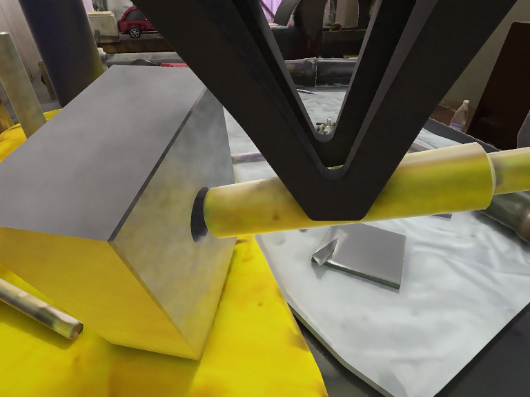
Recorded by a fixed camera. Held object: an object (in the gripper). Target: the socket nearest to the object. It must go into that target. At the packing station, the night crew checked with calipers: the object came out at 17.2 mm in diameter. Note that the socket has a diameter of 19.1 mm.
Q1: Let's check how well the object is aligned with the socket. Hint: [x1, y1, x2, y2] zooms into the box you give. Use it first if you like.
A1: [150, 130, 300, 280]
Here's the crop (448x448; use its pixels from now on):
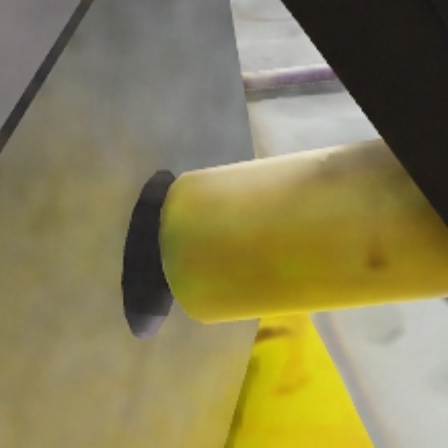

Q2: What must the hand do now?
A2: Swing the object's rear end 13° toward the bottom of the picture and 12° further from the camera, pivoting on its leading end. Move the object 1.3 mm toward the bottom of the picture and 1.7 mm nearer to the camera. Then slide it straight in.
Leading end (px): [196, 247]
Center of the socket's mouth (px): [156, 254]
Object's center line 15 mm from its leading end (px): [317, 230]
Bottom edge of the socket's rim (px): [145, 340]
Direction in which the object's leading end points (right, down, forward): [-0.93, 0.14, 0.33]
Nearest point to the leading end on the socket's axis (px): [190, 258]
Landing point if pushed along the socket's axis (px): [163, 243]
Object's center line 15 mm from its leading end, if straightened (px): [325, 262]
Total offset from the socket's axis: 2.1 mm
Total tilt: 18°
